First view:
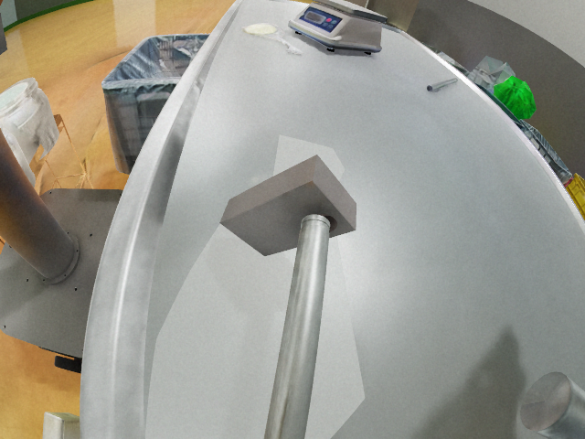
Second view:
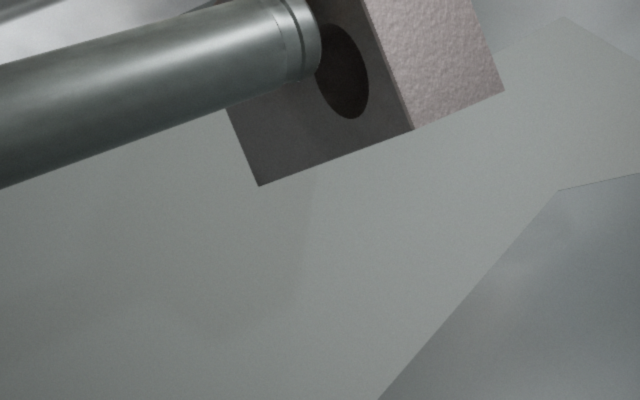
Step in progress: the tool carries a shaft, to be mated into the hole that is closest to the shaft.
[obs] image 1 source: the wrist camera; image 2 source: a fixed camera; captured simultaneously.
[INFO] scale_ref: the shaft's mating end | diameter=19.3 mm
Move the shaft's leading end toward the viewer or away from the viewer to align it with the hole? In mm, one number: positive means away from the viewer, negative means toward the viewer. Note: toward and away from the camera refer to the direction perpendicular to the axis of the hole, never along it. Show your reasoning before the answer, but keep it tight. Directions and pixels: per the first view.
The first view: leading end at (315, 222), hole at (322, 223)
The second view: leading end at (297, 33), hole at (338, 72)
Let g be the gap along the axis, d the offset away from the first view's camera, and s the offset to the right in the first view
s ≈ -4.5 mm
In the first view it looks -0.1 mm out along the axis: 0.79 g + 0.61 d + 0.01 s = -0.1
In the second view it looks -10.6 mm across the axis (down is positive): 0.85 d + 0.52 s = -10.6
Solving: g = 7.4 mm, d = -9.7 mm
Answer: 9.7

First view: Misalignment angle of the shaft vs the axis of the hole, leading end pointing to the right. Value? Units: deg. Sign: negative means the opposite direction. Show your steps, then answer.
Leading end at (315, 222)
50 mm back along its center line: (307, 292)
If it were straight, that would be at (305, 292)
The difference has a component of 1.6 px to the right
At about 1.77 px/mm, that's 1.6 / 1.77 = 0.9 mm
Its back end leans asin(0.9 / 50) = 1° that way, so its leading end points to the left
Answer: -1

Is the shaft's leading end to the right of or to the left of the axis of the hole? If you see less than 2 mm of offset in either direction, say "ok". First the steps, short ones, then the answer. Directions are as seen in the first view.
Leading end at (315, 222), hole at (322, 223)
Gap along the axis ≈ 7.4 mm
Pushed straight in, it lands at (317, 214)
Its miss has a component of 6.4 px to the left
Scale that way ≈ 1.43 px/mm
Offset = 6.4 / 1.43 = 4.5 mm
Answer: Left
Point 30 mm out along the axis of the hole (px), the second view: (218, 114)
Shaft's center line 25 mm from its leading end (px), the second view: (190, 66)
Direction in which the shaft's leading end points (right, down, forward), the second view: [0.81, -0.38, 0.44]
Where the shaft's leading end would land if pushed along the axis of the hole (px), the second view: (325, 24)

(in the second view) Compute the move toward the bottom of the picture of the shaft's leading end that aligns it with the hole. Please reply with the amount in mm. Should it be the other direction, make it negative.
10.7

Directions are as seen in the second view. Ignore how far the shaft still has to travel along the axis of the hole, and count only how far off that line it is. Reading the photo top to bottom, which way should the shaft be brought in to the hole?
Toward the bottom
